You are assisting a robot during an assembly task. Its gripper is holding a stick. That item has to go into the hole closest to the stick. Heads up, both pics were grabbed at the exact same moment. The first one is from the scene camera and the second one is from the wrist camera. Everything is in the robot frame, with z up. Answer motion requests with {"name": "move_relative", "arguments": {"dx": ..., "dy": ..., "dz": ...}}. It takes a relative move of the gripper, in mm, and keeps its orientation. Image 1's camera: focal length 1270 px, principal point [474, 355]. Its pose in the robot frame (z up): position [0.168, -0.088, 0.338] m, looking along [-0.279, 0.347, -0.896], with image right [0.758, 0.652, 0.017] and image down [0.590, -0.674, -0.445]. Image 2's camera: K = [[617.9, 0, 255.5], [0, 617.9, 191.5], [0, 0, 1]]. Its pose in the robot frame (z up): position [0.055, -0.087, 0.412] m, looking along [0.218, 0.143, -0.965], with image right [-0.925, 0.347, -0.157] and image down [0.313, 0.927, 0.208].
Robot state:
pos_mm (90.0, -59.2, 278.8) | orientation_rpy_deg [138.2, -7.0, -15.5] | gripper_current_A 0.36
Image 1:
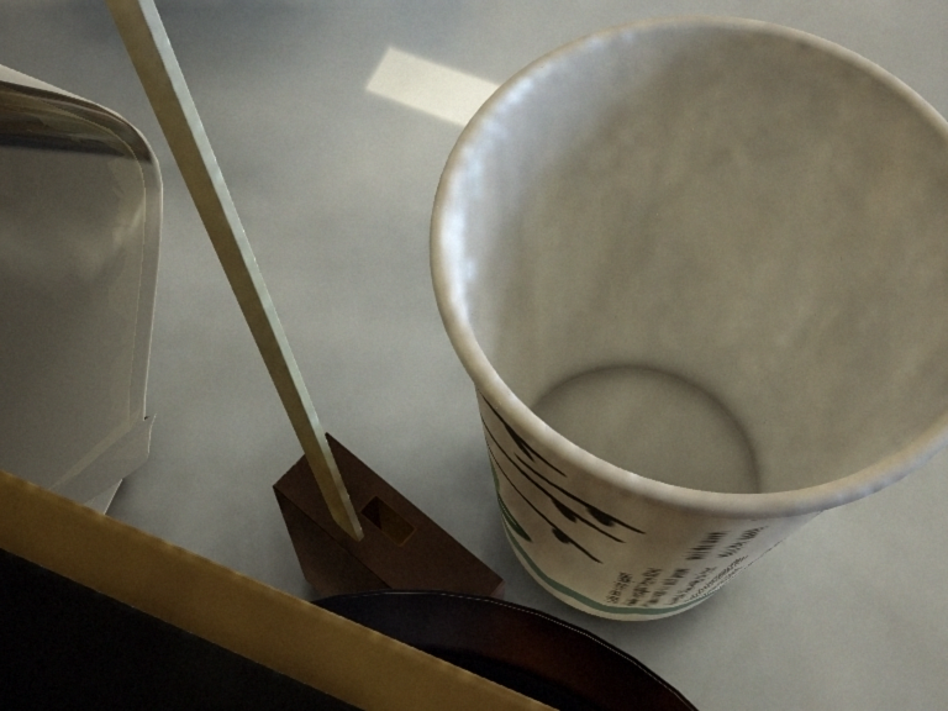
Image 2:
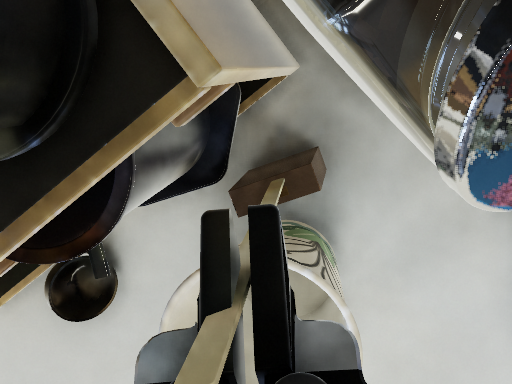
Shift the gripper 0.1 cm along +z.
{"name": "move_relative", "arguments": {"dx": 0.0, "dy": 0.0, "dz": 1.0}}

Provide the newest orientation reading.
[138.2, -7.0, -15.5]
